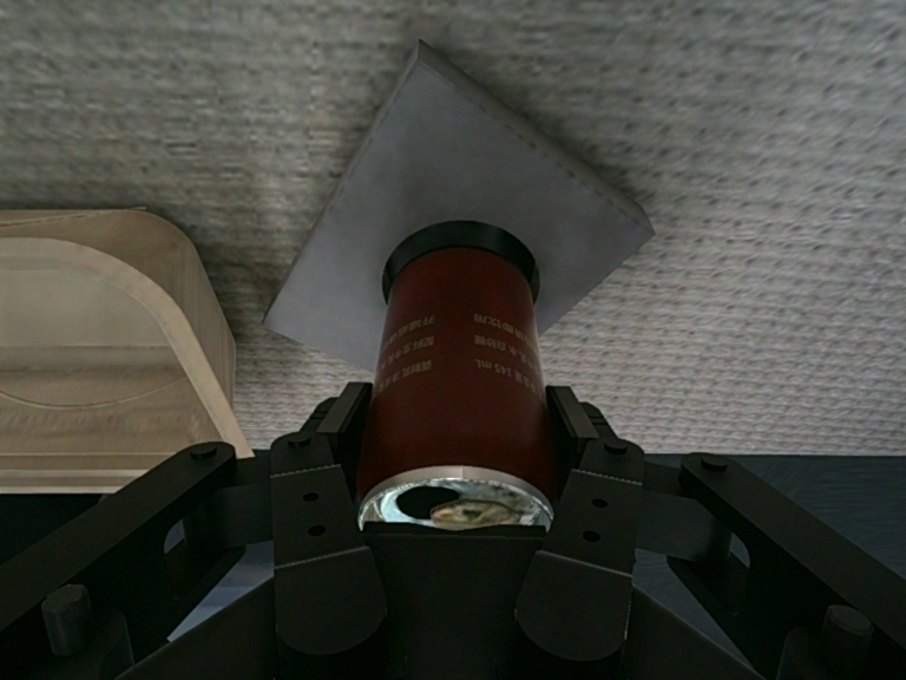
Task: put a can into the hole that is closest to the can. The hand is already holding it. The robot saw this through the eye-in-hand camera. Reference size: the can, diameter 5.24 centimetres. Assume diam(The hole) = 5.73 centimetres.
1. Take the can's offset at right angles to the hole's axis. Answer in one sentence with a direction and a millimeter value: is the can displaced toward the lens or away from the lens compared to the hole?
It is displaced 6 mm away from the lens.

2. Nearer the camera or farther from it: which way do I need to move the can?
Nearer the camera.

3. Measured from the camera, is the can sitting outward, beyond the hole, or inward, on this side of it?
Outward
